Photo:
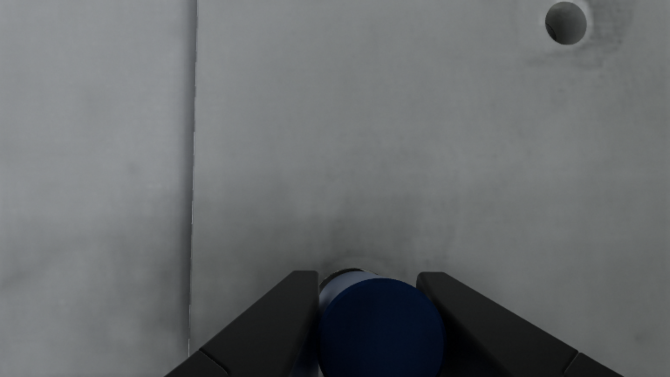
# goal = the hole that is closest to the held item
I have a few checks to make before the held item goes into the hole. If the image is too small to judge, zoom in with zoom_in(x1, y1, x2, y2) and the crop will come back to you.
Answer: zoom_in(270, 87, 560, 377)
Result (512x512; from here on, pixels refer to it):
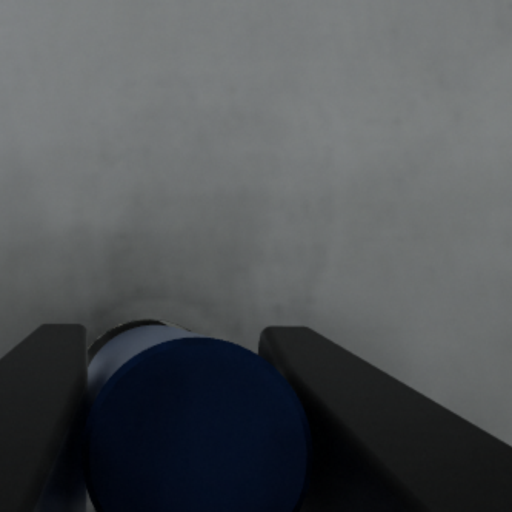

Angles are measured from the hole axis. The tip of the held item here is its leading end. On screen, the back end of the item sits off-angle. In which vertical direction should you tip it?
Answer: Down

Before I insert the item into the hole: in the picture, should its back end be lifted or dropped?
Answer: Dropped

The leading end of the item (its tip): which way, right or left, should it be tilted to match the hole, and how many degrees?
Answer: Left, 7°

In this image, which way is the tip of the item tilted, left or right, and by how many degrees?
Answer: Right, 7 degrees

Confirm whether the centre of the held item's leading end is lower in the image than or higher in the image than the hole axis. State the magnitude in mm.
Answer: 0.2 mm higher

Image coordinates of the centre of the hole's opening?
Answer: (148, 399)

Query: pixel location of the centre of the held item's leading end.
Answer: (154, 399)

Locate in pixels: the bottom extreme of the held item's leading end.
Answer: (155, 475)

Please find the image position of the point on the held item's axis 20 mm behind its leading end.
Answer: (168, 416)

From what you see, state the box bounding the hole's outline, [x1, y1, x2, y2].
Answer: [70, 320, 226, 480]

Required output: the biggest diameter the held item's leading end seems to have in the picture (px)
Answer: 151

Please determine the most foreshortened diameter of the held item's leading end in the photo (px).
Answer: 147

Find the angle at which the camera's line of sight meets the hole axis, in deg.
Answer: 12

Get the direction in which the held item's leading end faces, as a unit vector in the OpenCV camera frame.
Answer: [-0.03, 0.10, 0.99]

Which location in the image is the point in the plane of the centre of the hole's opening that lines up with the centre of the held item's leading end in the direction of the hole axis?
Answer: (151, 397)

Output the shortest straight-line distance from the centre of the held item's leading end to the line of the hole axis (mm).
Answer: 0.4
